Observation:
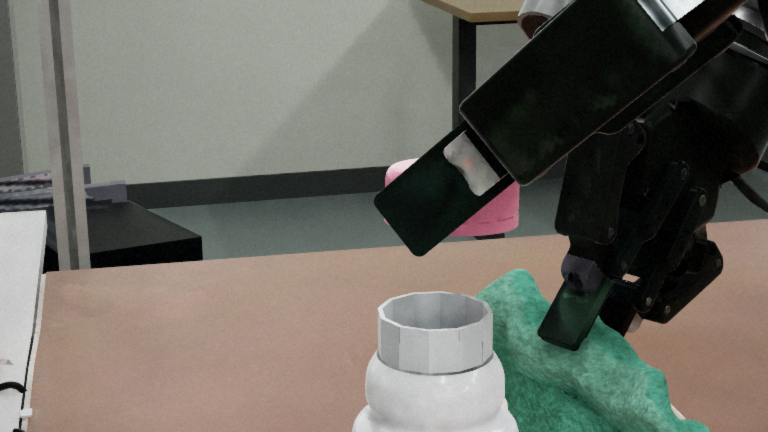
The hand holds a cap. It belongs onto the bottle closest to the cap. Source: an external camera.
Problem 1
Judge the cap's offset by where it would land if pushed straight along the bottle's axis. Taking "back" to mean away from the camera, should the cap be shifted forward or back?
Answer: forward
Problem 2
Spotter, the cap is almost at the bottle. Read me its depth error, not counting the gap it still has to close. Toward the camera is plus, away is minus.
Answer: -8.2 mm
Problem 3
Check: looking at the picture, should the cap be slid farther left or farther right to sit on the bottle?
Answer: Farther left
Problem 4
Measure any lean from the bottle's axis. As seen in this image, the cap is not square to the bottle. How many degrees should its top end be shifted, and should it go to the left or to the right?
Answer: 2 degrees, to the left
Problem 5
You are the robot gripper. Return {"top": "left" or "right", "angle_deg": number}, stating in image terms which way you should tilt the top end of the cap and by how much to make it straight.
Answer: {"top": "left", "angle_deg": 2}
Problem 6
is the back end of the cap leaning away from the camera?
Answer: yes
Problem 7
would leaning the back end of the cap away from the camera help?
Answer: no
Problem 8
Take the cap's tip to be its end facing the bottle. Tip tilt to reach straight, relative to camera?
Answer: 4° away from the camera.
